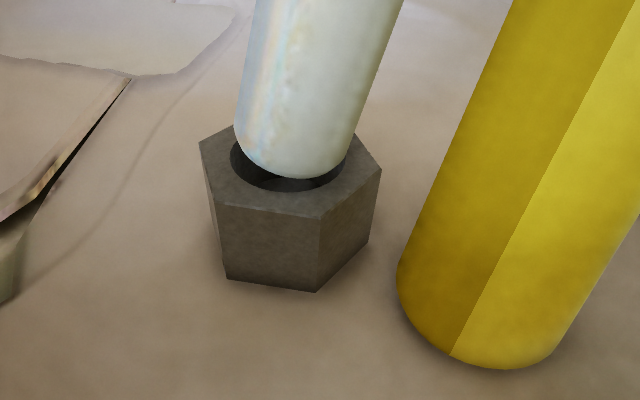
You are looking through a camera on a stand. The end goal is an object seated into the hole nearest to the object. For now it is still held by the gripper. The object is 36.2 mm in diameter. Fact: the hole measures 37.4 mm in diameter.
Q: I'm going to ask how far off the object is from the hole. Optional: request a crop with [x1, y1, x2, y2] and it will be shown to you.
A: [90, 0, 420, 330]
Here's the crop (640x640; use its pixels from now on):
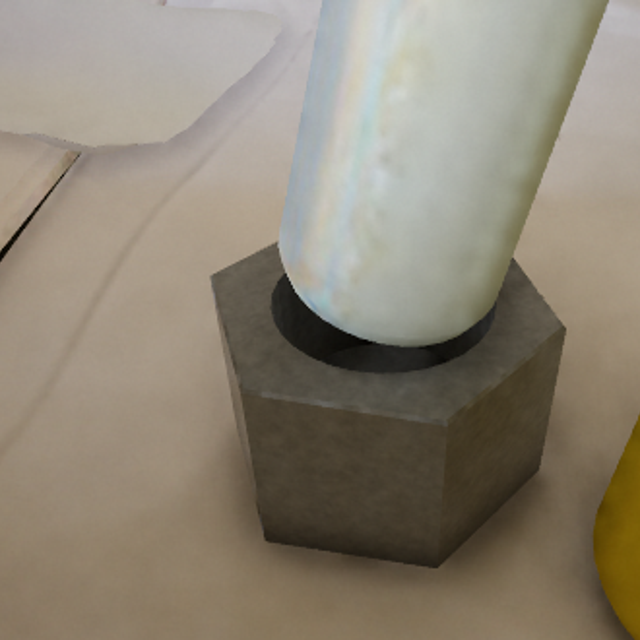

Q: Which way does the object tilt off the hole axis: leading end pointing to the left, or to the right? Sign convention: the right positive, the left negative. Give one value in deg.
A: -12.1

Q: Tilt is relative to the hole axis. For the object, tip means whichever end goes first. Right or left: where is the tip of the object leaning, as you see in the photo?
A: left

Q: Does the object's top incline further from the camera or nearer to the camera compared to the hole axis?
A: nearer

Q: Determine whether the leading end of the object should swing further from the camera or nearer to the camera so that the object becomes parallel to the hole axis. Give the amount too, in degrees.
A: nearer, 5.7 degrees

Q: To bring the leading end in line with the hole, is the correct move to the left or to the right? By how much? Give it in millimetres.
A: left, 0.5 mm
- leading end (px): [387, 272]
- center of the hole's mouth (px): [384, 299]
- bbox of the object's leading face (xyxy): [281, 207, 487, 349]
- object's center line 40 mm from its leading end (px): [453, 39]
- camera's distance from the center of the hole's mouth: 13.6 cm
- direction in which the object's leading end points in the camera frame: [-0.26, 0.65, 0.71]
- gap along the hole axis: 4.9 mm
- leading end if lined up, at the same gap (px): [384, 274]
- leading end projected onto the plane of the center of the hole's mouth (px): [387, 297]
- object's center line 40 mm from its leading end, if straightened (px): [388, 18]
